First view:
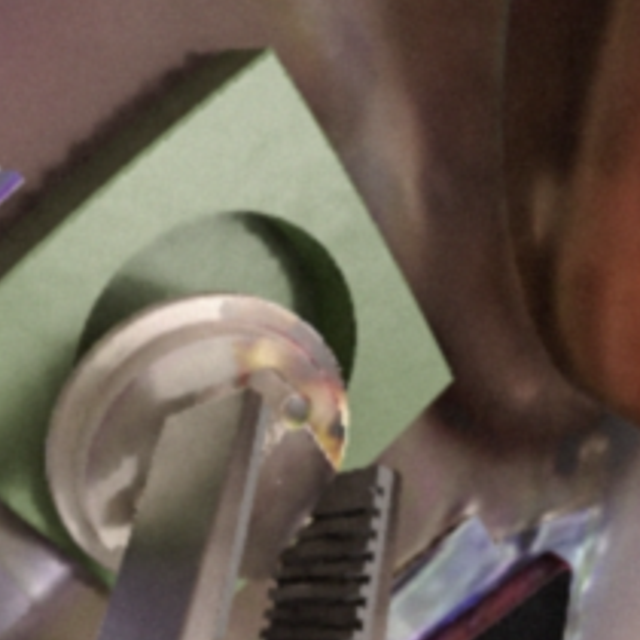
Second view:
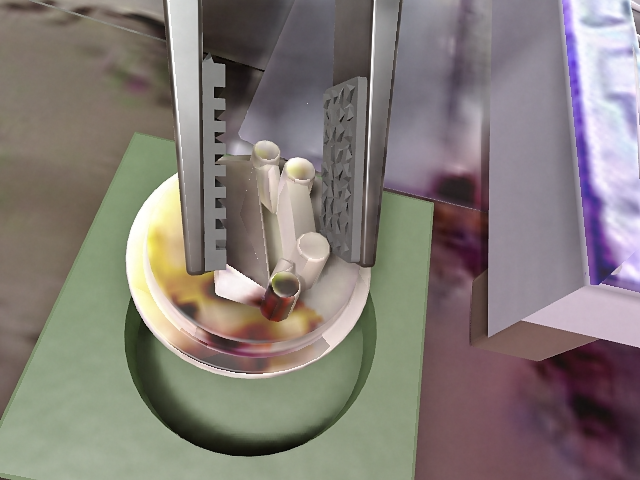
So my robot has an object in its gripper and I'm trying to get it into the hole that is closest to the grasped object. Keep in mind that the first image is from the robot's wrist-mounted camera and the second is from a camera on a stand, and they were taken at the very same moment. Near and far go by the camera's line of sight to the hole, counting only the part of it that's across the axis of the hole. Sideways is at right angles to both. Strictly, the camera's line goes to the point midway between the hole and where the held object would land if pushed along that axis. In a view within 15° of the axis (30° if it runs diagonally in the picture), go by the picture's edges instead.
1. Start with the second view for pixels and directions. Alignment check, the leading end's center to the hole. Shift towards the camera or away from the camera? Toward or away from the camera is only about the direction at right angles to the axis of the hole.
towards
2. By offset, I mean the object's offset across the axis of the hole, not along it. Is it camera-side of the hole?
No.
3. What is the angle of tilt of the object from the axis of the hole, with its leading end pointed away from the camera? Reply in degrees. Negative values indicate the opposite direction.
-2.9
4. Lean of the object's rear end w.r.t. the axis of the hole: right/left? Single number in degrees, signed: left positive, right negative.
-5.2
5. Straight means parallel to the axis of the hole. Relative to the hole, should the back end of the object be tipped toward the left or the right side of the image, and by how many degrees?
Toward the left side, 5.2 degrees
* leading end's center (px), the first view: [201, 444]
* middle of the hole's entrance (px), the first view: [226, 371]
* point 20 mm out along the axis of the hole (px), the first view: [273, 406]
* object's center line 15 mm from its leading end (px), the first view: [227, 476]
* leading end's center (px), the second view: [254, 259]
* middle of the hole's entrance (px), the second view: [256, 319]
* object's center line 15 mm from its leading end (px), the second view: [261, 233]
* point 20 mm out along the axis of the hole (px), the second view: [258, 296]
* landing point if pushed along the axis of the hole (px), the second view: [253, 268]
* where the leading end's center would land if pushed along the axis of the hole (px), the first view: [187, 430]
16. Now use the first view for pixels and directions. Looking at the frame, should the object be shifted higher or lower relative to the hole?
Higher
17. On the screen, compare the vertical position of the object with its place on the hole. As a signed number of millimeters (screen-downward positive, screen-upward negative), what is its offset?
+16 mm
